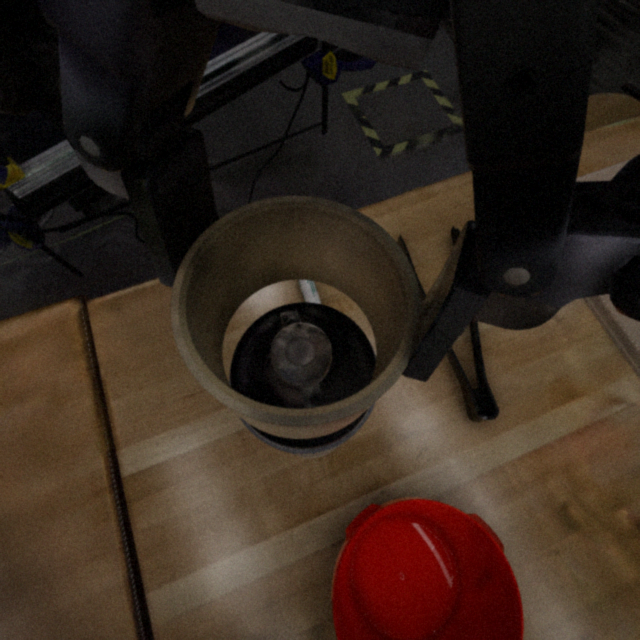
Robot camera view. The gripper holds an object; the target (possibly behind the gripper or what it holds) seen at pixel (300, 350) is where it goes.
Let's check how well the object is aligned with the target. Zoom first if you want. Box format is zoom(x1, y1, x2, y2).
zoom(190, 210, 470, 490)
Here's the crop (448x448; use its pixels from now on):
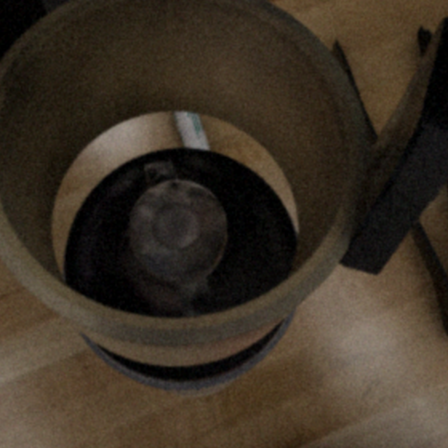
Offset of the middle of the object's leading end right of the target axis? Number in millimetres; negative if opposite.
-0.1
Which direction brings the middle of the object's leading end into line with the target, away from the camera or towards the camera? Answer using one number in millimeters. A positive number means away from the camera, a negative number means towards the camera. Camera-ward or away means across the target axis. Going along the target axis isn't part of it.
+0.6
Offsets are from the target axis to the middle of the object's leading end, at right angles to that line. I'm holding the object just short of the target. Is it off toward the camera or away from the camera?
It's off toward the camera.
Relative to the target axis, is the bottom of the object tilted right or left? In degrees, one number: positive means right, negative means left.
-2
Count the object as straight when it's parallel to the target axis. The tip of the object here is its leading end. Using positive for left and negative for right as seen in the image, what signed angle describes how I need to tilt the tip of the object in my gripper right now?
-2°
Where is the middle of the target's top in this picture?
(177, 224)
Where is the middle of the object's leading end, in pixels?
(176, 221)
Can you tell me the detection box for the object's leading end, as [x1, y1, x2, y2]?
[34, 97, 314, 366]
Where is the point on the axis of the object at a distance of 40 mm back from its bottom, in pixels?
(174, 153)
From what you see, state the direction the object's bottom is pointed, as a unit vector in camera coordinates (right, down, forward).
[-0.04, 0.36, 0.93]
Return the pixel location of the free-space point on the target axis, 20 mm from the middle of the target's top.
(172, 197)
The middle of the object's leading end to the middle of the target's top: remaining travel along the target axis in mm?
4.8 mm
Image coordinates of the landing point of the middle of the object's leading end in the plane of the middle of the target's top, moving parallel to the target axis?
(177, 227)
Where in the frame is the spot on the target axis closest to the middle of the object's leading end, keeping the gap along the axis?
(176, 218)
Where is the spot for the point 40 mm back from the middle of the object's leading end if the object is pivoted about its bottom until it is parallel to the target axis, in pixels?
(165, 153)
